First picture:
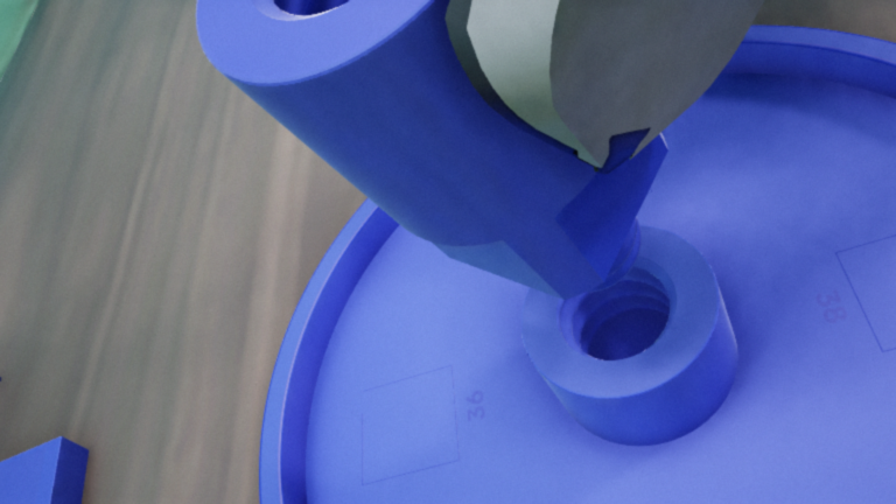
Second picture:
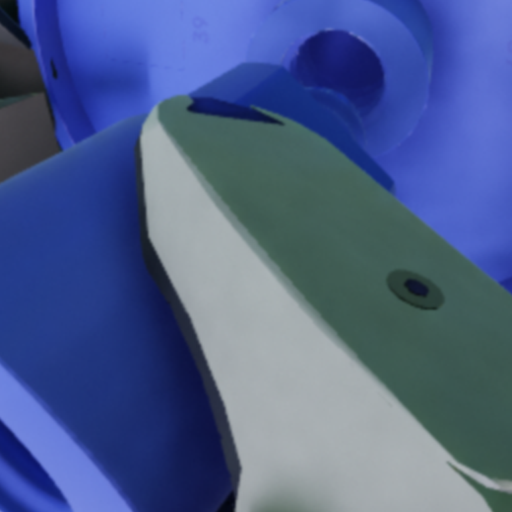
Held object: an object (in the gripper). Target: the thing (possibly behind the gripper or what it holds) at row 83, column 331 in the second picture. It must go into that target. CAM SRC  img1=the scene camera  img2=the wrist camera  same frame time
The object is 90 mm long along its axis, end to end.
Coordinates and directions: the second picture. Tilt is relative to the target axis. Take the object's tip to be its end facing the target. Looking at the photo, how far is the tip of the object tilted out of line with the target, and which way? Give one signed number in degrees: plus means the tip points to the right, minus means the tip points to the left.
9.2°

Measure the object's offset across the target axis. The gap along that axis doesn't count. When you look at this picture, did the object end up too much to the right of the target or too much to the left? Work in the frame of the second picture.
right

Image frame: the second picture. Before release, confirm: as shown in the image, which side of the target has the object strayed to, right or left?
Right

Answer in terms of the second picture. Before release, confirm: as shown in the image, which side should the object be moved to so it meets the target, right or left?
Left

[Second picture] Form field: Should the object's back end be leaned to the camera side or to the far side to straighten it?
The back end should be leaned 1.8° to the far side.

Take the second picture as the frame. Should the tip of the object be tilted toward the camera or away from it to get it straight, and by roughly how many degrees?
Toward the camera, 1.8°
